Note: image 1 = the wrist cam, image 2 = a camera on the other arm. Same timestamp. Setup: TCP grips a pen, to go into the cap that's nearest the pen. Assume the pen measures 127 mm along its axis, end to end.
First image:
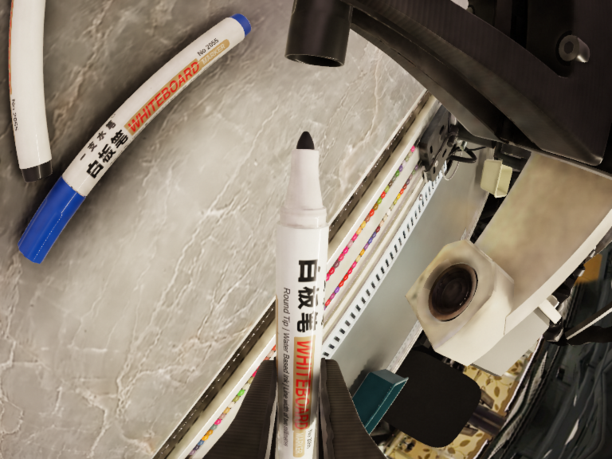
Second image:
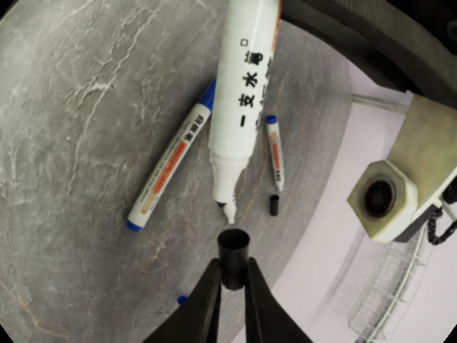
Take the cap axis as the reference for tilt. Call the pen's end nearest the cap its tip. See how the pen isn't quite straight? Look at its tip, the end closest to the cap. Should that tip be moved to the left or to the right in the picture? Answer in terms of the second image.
Right

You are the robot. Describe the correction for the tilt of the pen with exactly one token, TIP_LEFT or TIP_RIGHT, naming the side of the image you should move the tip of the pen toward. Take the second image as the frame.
TIP_RIGHT

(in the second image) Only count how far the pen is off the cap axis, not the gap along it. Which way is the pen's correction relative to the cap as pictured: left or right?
Right

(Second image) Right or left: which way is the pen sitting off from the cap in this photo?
left

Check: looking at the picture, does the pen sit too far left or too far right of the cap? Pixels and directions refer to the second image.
Too far left

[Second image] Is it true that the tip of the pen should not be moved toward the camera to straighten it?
No

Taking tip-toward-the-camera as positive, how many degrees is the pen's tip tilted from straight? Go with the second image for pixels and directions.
-7 degrees

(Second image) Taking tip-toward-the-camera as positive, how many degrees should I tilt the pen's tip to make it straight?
7 degrees
